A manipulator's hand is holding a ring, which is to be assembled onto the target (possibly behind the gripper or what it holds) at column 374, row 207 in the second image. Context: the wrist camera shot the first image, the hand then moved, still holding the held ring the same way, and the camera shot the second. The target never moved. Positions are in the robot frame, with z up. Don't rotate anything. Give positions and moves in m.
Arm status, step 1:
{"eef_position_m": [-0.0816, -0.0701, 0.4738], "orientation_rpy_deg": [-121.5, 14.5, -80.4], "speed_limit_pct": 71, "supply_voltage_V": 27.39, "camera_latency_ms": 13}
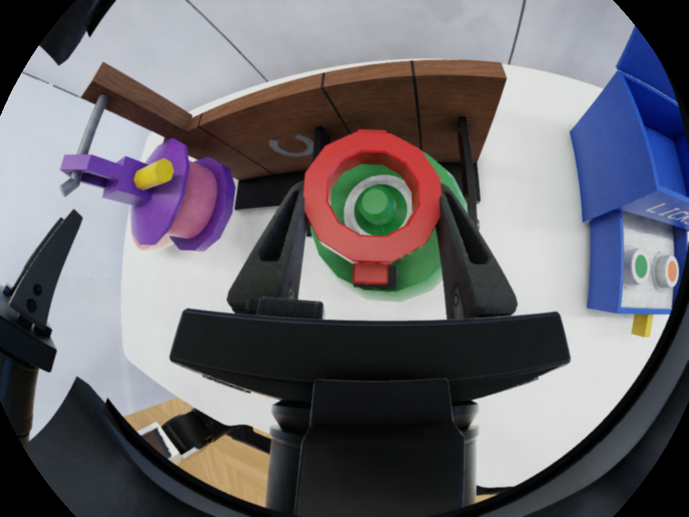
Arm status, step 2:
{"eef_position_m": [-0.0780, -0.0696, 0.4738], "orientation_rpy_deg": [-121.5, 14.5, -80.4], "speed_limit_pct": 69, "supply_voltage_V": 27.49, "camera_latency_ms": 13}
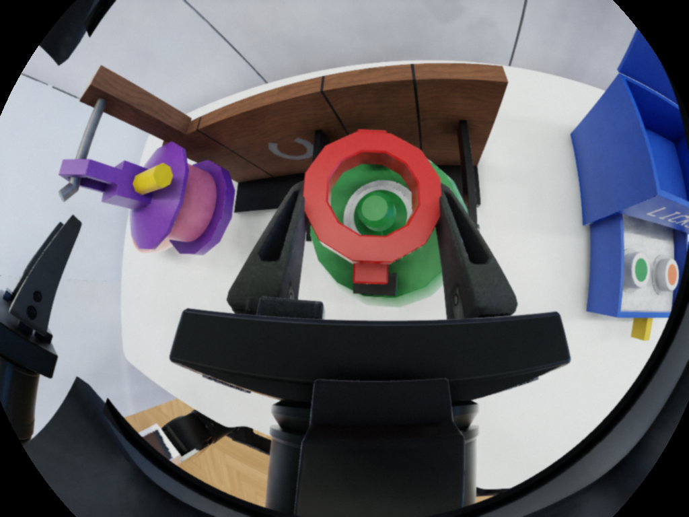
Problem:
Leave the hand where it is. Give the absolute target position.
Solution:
[-0.0780, -0.0696, 0.4738]
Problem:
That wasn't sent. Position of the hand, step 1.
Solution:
[-0.0816, -0.0701, 0.4738]
